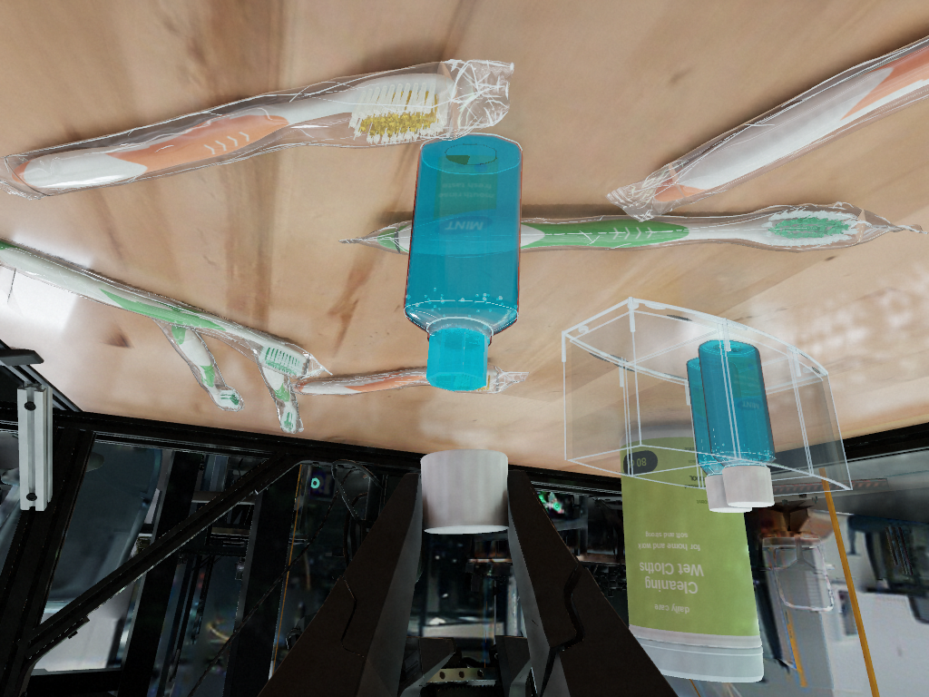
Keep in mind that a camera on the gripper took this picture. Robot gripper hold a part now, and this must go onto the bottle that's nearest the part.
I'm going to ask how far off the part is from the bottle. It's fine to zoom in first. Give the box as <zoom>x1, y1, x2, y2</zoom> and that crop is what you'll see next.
<zoom>380, 270, 670, 560</zoom>
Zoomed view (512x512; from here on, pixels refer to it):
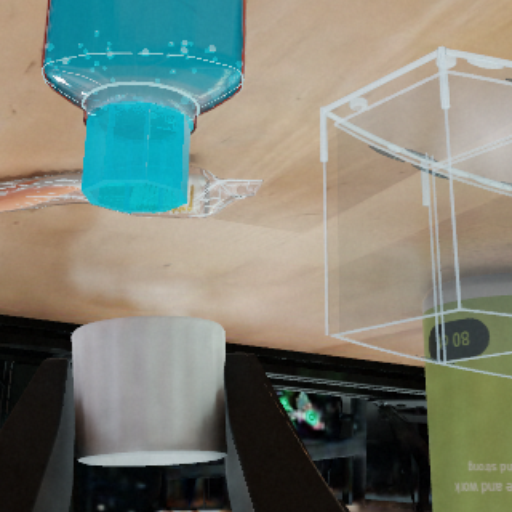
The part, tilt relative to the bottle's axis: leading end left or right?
Left
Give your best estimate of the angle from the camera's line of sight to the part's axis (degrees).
78°
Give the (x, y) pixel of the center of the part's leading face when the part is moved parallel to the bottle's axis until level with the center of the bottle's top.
[156, 183]
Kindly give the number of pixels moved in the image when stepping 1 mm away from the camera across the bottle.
1.9
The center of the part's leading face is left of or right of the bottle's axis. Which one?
Right
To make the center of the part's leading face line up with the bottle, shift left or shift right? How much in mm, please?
Left, 3.4 mm
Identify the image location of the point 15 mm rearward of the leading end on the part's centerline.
[151, 436]
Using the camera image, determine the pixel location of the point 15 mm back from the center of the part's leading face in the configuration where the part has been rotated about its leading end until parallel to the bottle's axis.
[142, 436]
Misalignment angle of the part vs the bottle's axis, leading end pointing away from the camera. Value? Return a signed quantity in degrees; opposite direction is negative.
+1
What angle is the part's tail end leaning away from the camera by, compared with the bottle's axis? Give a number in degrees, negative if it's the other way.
-1
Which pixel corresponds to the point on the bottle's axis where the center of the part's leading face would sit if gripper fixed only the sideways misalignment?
[125, 339]
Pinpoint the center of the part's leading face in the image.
[148, 332]
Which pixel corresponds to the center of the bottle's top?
[134, 197]
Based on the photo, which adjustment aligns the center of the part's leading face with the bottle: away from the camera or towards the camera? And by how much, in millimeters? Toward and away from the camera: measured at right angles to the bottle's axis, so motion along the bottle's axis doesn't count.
Away, 7.3 mm
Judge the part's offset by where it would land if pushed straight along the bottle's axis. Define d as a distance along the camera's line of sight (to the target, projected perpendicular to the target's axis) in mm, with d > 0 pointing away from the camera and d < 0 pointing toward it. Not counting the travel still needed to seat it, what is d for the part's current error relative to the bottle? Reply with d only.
-7.3
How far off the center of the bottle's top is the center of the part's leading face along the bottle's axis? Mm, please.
23.7 mm
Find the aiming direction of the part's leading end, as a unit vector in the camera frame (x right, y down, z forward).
[-0.04, -0.92, 0.39]
